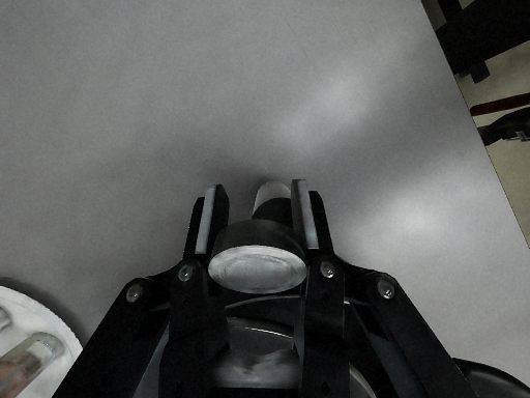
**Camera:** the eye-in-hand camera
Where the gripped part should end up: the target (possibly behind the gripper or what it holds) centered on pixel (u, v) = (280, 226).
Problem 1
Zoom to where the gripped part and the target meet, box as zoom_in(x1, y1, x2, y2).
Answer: zoom_in(180, 150, 370, 340)
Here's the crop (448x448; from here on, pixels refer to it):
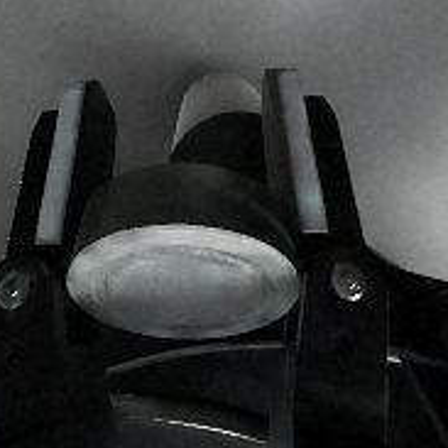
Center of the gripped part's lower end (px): (185, 231)
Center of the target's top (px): (236, 179)
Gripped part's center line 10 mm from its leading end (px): (183, 279)
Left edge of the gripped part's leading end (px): (85, 233)
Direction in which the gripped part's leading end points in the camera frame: [0.02, -0.66, 0.75]
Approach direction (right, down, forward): [0.01, -0.23, 0.97]
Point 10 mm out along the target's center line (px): (239, 193)
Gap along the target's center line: 34.7 mm
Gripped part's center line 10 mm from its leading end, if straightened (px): (183, 260)
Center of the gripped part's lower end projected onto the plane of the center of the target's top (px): (191, 169)

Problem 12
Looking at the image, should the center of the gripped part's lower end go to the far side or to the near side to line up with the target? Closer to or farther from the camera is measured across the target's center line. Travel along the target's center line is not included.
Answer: Far side

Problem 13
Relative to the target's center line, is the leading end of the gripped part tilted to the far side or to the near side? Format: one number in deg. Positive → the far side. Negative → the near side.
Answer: -28

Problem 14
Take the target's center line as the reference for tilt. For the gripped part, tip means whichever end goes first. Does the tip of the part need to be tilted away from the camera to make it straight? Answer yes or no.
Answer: yes
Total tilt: 28°
